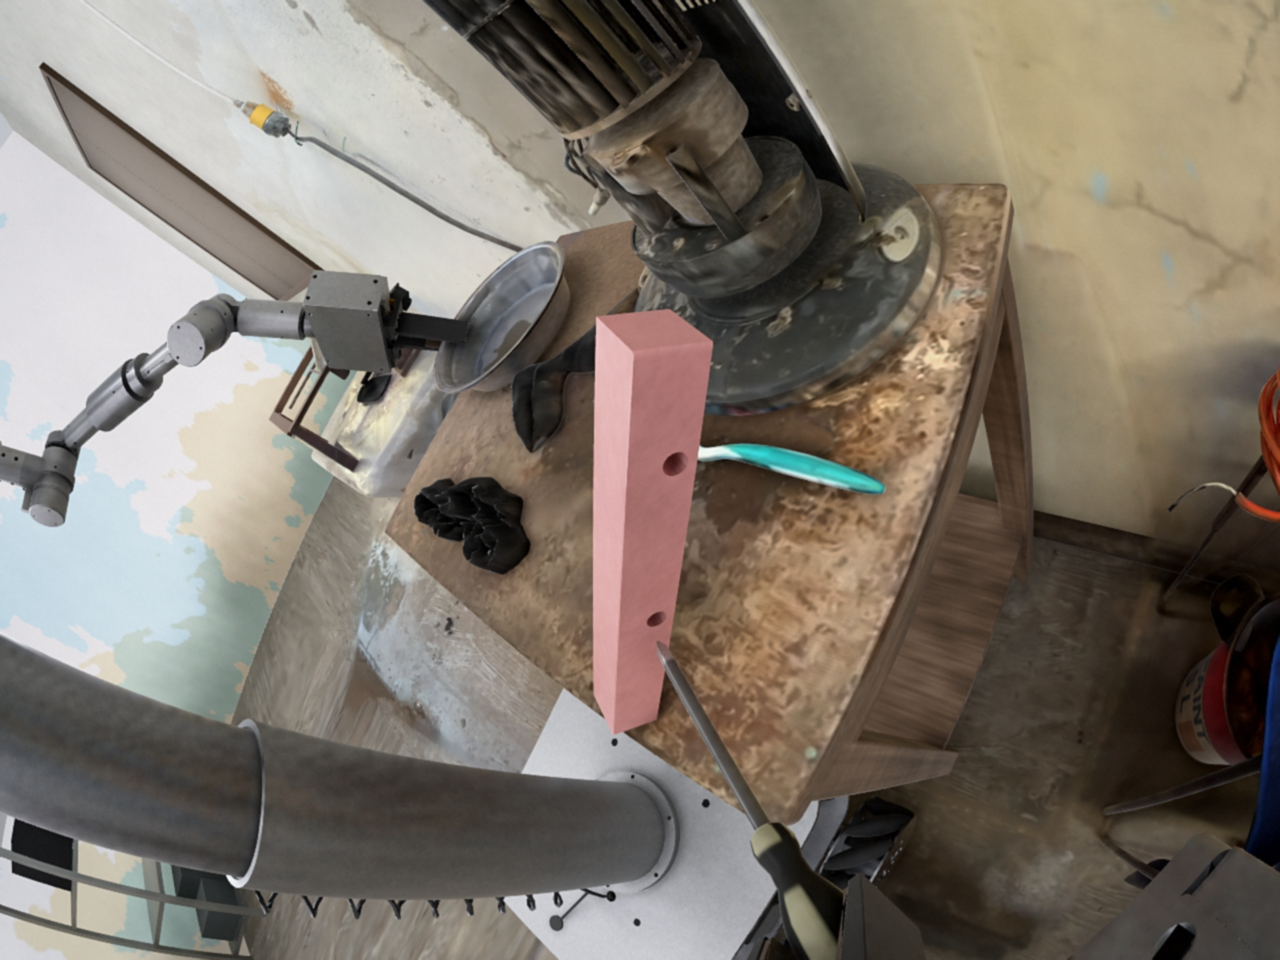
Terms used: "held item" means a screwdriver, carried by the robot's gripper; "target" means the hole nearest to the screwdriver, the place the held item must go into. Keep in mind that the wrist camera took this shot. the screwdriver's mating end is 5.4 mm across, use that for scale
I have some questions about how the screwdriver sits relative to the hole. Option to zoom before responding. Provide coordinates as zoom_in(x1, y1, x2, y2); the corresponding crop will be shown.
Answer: zoom_in(580, 570, 710, 700)
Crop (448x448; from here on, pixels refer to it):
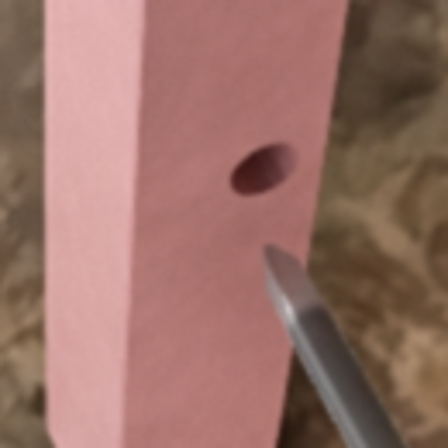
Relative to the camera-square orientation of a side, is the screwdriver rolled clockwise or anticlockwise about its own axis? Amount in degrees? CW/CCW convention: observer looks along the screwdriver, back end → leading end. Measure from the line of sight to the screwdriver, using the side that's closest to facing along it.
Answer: Unclear from this view: probably between 39° clockwise and 7° clockwise. I'd look again from closer, or from another side.
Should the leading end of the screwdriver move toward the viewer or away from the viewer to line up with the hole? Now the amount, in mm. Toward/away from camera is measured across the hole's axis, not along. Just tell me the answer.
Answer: toward, 5.1 mm
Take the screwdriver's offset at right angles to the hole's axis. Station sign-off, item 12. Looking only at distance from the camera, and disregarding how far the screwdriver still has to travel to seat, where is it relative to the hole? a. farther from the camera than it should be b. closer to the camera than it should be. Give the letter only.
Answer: a
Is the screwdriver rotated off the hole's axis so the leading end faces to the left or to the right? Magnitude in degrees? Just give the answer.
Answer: right, 1°
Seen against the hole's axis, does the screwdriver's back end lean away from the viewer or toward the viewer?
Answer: toward
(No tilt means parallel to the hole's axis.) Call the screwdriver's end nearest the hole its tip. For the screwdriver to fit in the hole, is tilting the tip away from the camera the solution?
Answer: No
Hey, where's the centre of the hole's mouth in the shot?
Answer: (264, 169)
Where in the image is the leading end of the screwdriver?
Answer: (266, 246)
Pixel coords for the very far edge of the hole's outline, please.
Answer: (274, 187)
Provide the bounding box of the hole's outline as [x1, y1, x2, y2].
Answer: [229, 143, 299, 195]
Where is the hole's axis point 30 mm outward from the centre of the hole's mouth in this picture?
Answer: (384, 368)
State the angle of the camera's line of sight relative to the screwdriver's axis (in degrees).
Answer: 47°
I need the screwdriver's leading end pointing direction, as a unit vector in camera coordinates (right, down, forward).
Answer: [-0.32, -0.42, 0.85]
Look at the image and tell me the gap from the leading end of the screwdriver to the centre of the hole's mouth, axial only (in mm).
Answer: 6.2 mm
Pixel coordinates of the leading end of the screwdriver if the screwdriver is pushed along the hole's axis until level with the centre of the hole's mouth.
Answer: (244, 208)
